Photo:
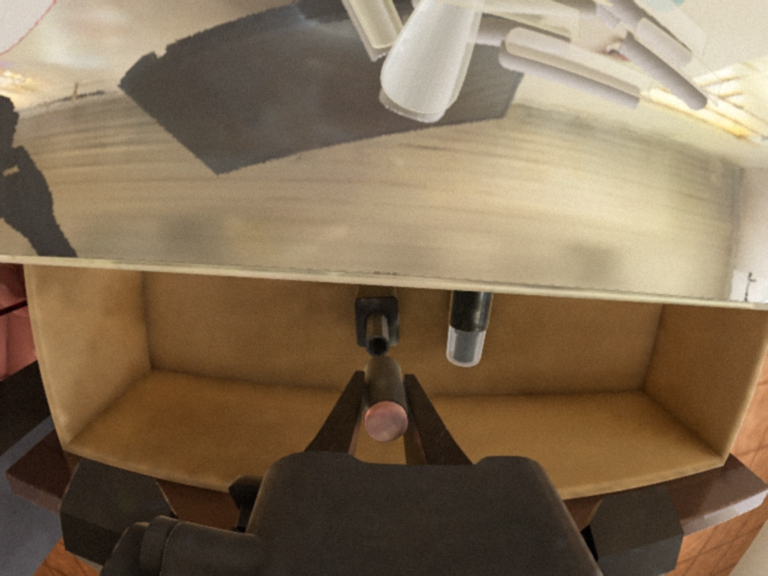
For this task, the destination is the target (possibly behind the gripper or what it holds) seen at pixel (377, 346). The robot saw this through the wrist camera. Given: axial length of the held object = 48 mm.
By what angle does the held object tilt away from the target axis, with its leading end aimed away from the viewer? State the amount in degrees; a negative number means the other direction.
1

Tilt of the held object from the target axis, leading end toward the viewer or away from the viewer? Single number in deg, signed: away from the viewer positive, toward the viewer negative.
1

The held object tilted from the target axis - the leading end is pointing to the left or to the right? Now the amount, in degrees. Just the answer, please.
left, 1 degree

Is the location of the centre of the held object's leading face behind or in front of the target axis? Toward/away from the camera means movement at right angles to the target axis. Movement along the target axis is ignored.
behind

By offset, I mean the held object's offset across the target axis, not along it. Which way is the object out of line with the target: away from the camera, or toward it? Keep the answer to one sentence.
It is out of line away from the camera.

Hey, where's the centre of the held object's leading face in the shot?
(382, 372)

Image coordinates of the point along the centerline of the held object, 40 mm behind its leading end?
(385, 415)

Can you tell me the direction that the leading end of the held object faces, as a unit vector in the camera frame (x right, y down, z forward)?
[-0.03, -0.20, 0.98]

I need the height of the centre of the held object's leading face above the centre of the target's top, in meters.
0.0245 m

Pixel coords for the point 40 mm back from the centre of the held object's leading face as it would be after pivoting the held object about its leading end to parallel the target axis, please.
(384, 417)

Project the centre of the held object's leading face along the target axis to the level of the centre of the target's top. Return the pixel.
(381, 352)

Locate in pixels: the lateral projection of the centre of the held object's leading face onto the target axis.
(377, 365)

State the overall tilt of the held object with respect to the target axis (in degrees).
2 degrees
